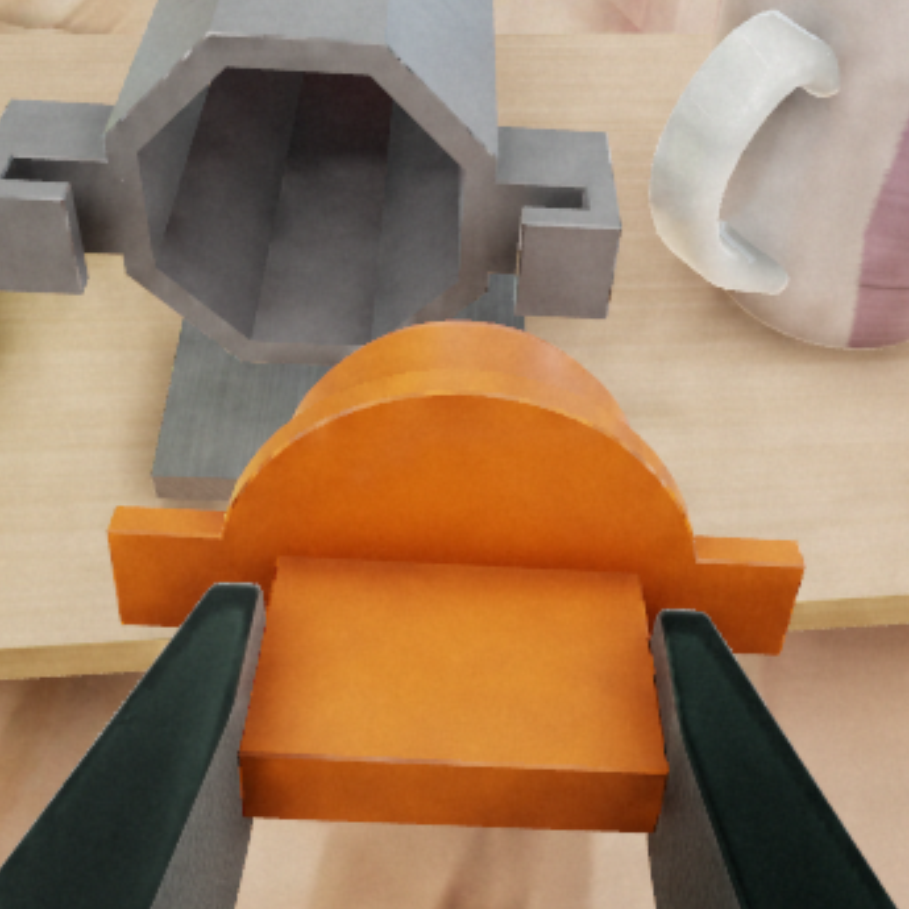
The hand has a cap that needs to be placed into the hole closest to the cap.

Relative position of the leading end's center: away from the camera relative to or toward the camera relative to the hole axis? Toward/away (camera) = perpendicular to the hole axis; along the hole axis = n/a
away
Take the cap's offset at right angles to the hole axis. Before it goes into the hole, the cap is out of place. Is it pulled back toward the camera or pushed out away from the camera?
Pushed out
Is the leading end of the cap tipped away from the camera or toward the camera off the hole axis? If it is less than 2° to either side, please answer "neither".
away
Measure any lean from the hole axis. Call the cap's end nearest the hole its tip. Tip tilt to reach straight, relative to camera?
8° toward the camera.
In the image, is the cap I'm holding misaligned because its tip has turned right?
Yes
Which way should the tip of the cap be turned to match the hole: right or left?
Left
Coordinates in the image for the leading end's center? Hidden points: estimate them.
(461, 463)
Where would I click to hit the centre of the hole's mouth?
(305, 220)
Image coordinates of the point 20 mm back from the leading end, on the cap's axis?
(458, 583)
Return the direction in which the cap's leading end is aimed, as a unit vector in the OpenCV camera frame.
[-0.01, -0.61, 0.79]
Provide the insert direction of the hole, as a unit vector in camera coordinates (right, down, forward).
[-0.02, -0.72, 0.70]
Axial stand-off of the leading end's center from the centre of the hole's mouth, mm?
38.6 mm
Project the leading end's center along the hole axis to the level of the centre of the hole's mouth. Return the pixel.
(462, 260)
